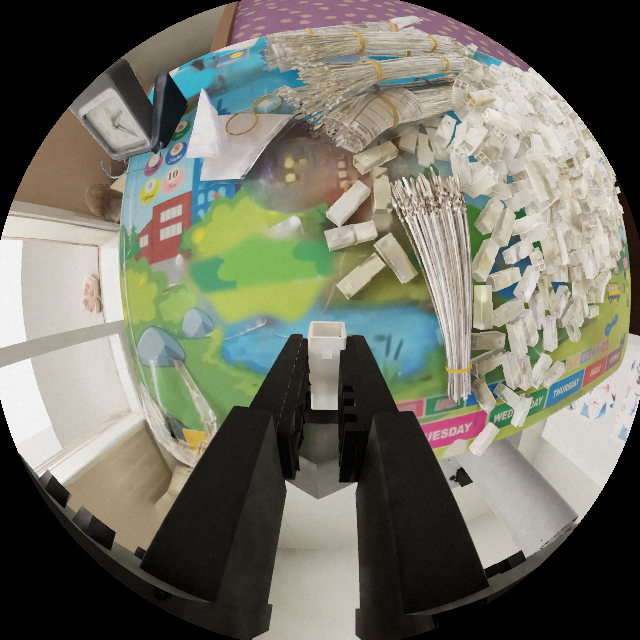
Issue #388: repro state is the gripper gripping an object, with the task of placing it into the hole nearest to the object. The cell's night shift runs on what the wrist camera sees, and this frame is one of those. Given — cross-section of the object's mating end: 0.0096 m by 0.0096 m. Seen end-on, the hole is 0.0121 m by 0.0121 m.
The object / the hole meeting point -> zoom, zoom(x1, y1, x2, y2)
zoom(220, 320, 360, 460)
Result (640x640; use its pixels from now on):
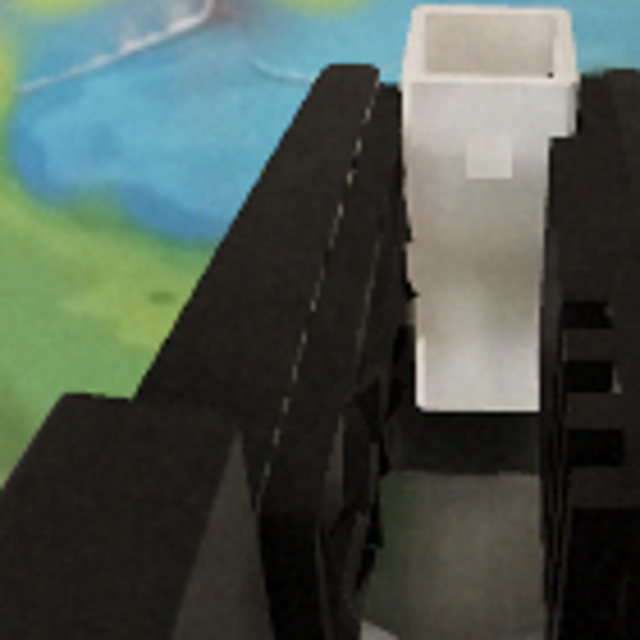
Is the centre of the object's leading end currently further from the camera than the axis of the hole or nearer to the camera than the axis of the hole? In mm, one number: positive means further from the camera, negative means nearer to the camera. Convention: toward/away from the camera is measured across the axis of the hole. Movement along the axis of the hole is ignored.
-0.3
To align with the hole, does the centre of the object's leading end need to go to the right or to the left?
left
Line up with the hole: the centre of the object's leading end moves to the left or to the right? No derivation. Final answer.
left
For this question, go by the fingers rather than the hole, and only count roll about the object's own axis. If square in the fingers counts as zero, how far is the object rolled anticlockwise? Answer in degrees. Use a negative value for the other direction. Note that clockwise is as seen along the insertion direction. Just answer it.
1
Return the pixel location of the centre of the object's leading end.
(483, 366)
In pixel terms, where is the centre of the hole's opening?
(462, 416)
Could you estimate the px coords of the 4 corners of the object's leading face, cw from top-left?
(424, 323), (542, 325), (546, 411), (417, 408)
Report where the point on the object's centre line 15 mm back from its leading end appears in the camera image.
(487, 197)
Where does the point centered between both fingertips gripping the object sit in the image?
(487, 179)
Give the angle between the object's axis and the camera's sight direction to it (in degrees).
45
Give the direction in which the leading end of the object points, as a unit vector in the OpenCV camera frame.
[0.00, 0.91, 0.42]
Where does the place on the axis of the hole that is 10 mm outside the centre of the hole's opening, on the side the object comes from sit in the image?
(460, 315)
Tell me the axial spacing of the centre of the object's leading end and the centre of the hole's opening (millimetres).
5.4
